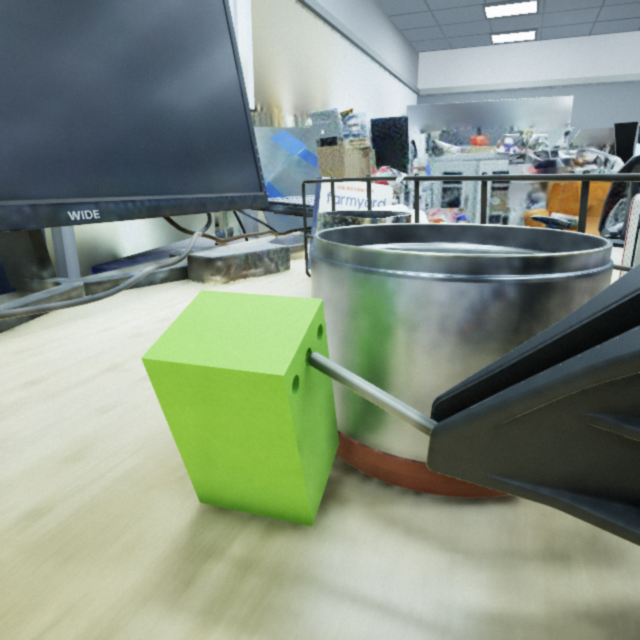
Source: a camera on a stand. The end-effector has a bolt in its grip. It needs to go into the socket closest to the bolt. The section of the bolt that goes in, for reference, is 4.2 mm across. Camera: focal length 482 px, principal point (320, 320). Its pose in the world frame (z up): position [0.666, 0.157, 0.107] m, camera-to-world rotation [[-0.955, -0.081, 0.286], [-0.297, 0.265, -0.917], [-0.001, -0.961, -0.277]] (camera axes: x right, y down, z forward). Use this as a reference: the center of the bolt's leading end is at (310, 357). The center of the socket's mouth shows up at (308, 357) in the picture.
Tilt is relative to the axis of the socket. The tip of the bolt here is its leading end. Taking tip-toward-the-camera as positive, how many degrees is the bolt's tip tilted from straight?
-5 degrees
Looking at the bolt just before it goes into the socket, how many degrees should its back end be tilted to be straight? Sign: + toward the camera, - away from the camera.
-5°
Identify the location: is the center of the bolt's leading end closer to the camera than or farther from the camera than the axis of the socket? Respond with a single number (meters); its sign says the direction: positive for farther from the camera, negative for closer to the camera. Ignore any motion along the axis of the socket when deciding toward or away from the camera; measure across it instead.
-0.0004
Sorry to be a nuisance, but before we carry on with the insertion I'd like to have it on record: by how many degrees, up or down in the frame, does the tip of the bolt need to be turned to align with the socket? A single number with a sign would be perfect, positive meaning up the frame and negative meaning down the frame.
-23°
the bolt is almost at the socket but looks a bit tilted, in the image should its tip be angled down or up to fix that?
its tip should be angled down.
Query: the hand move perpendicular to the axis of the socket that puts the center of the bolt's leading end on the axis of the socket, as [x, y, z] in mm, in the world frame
[0.0, -0.3, -0.3]
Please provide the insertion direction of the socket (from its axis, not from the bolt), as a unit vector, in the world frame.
[1.00, 0.00, 0.00]
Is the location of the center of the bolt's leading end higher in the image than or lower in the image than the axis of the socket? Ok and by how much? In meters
0.0001 m higher
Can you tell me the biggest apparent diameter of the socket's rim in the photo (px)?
20
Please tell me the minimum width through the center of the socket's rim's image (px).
6
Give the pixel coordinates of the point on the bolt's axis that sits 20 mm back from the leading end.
(371, 392)
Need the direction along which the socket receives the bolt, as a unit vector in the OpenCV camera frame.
[-0.95, -0.08, 0.29]
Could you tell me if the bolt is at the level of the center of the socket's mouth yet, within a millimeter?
yes
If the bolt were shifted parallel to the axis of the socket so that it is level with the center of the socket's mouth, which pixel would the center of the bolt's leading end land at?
(308, 356)
